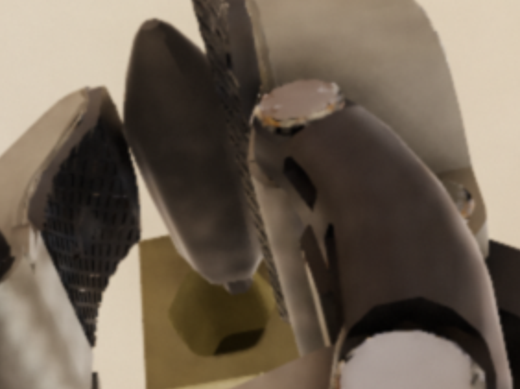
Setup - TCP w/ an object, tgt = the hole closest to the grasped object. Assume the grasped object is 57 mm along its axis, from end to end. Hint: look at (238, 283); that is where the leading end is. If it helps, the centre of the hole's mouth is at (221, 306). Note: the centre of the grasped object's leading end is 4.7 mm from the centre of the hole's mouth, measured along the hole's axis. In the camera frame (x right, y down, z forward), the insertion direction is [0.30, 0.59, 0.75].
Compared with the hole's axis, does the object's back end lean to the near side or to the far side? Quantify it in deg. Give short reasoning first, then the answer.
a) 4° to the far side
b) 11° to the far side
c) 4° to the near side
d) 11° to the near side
If it were straight, the object would be seen about 32° from end-on
It's seen about 43° from end-on
Its back end leans 43 - 32 = 11° to the far side, so its leading end points to the near side
Final answer: b
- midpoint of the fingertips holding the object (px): (180, 98)
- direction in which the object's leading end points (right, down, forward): [0.30, 0.74, 0.60]
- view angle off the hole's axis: 31°
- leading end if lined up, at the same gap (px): (215, 294)
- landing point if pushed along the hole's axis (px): (243, 295)
